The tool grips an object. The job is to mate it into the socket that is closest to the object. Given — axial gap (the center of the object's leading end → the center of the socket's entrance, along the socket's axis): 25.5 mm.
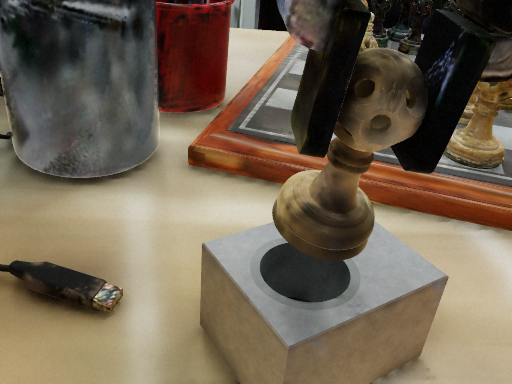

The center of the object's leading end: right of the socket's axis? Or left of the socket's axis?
right
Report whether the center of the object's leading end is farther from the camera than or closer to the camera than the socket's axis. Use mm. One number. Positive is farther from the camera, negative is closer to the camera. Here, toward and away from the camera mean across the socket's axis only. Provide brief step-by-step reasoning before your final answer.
Bottom at [320, 222], socket at [305, 269]
Gap along the axis ≈ 25.5 mm
Pushed straight in, it lands at [309, 283]
Its miss has a component of 12.6 px closer to the camera
Scale that way ≈ 1.88 px/mm
Offset = 12.6 / 1.88 = 6.7 mm
So: -6.7
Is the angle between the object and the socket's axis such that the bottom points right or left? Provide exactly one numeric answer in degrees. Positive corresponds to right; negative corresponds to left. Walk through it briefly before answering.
Bottom at [320, 222]
50 mm back along its center line: [380, 85]
If it were straight, that would be at [347, 66]
The difference has a component of 35.1 px right
At about 3.96 px/mm, that's 35.1 / 3.96 = 8.9 mm
Its upper end leans asin(8.9 / 50) = 10° that way, so its bottom points left
So: -10
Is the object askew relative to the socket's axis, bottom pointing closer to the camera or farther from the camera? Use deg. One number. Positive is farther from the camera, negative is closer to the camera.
9
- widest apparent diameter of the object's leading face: 101 px
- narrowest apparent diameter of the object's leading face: 67 px
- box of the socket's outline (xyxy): [259, 242, 350, 302]
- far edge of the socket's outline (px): [309, 243]
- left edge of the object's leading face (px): [272, 207]
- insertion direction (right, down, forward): [-0.08, 0.85, 0.52]
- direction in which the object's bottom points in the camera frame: [-0.22, 0.72, 0.66]
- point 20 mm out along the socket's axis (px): [312, 223]
